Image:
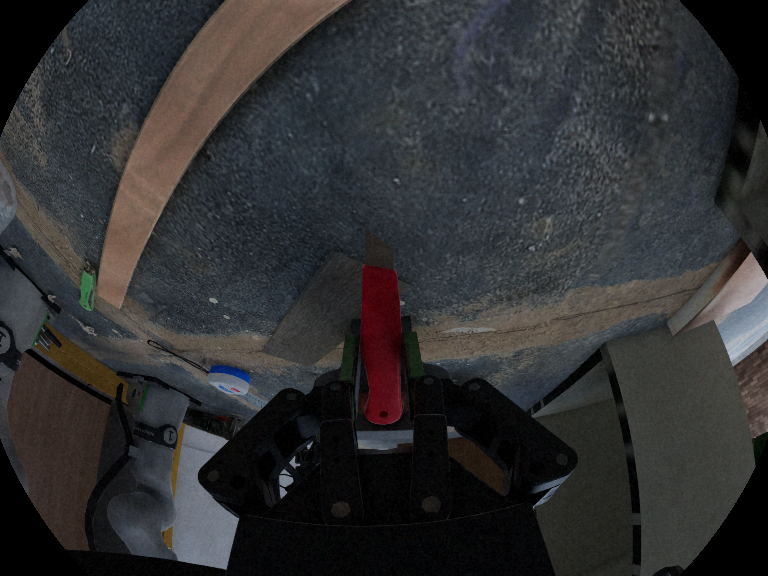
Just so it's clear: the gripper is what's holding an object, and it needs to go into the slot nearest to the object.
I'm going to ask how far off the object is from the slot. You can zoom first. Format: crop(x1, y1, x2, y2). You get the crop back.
crop(310, 300, 510, 500)
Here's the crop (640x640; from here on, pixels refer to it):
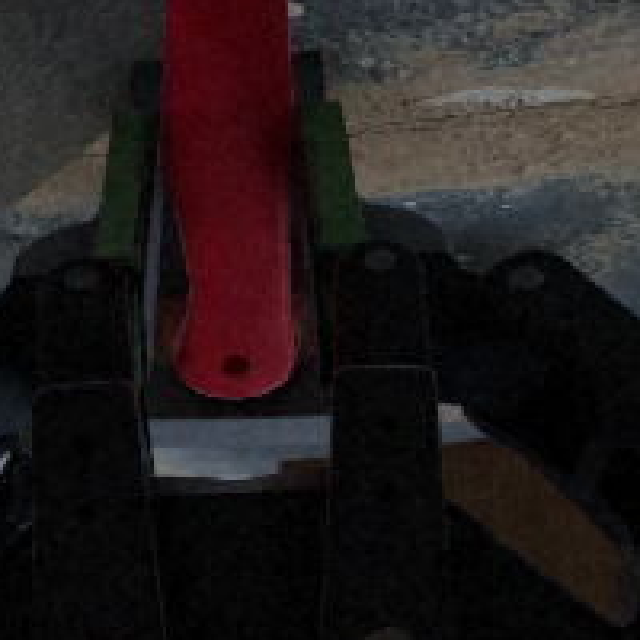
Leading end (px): (235, 388)
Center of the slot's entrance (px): (233, 329)
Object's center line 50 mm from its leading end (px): (229, 237)
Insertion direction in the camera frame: [0.03, 0.61, 0.79]
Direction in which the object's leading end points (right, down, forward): [0.02, 0.88, 0.47]
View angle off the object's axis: 35.2°
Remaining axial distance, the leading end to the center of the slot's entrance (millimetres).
Hard to tell from nearly end-on: probably 0 to 10 mm. A look from the side would settle it.
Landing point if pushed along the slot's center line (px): (235, 388)
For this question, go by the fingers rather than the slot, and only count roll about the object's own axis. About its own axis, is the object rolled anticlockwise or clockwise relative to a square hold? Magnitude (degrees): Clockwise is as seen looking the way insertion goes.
Clockwise, 0.2°
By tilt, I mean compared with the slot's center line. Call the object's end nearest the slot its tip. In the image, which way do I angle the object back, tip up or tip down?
Tip up
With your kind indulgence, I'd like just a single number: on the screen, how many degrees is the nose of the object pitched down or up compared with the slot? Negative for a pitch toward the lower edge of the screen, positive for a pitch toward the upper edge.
-24.2°
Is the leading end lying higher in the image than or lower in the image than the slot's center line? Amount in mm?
Lower, 14.5 mm
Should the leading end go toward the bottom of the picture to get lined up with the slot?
No
